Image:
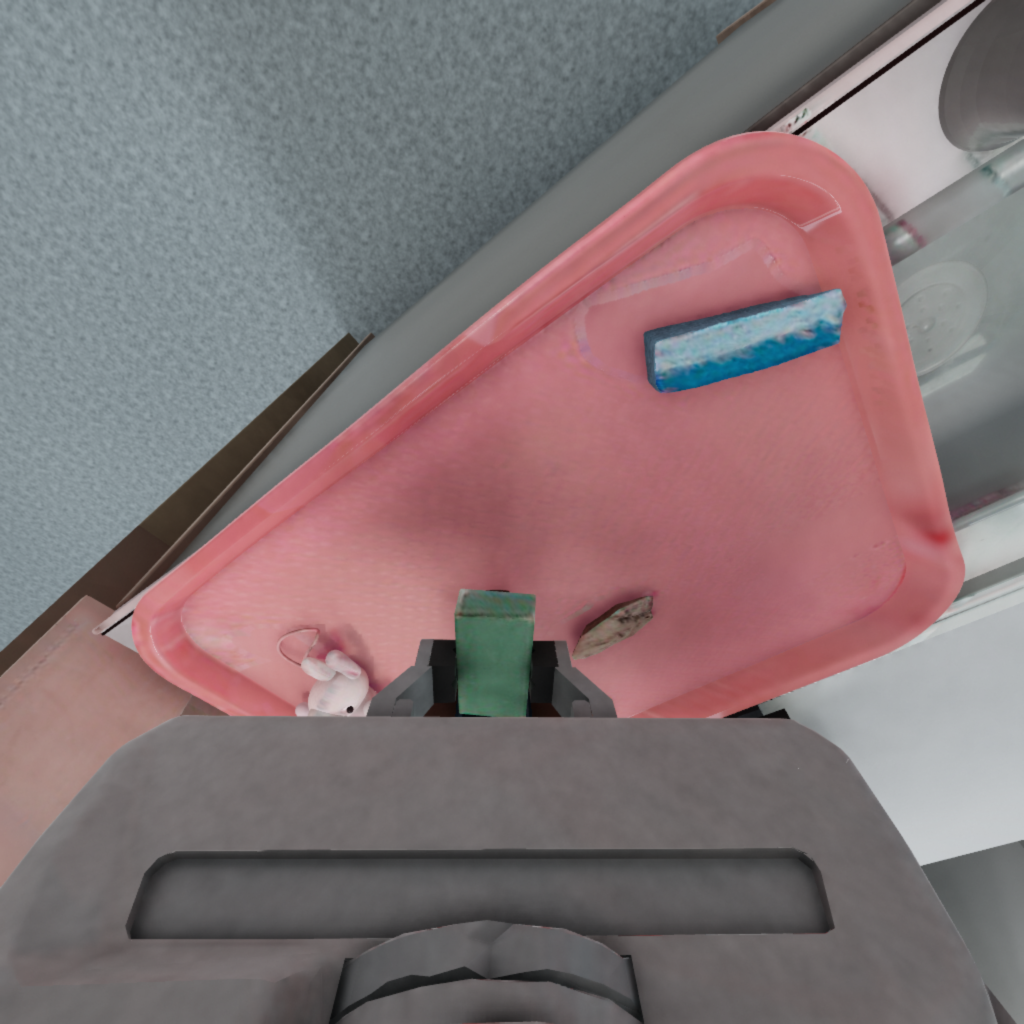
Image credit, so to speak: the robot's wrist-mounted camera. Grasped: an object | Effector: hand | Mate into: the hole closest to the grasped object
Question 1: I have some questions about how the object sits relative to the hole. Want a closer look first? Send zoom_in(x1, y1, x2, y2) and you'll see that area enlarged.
zoom_in(350, 560, 580, 790)
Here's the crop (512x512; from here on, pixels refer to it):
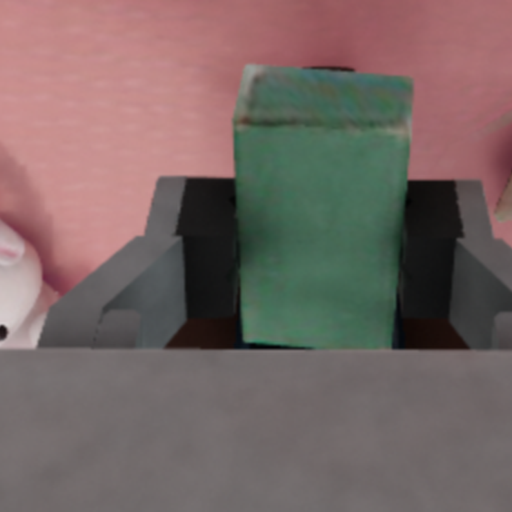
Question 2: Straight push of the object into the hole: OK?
No. Turn the object 5° counterclockwise, as seen from its rear end. Then slide it straight in.
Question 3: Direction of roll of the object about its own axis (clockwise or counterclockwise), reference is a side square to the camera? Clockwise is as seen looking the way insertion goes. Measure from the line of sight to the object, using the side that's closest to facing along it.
Clockwise
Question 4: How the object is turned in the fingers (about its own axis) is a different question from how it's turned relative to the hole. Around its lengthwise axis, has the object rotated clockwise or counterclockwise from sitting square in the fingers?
Clockwise
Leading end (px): (319, 319)
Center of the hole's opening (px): (320, 327)
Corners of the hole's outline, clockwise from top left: (246, 293), (395, 294), (398, 363), (239, 362)
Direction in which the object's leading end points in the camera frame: [-0.04, 0.82, 0.57]
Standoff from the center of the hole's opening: 3.0 mm
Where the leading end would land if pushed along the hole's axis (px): (319, 328)
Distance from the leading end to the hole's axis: 0.1 mm
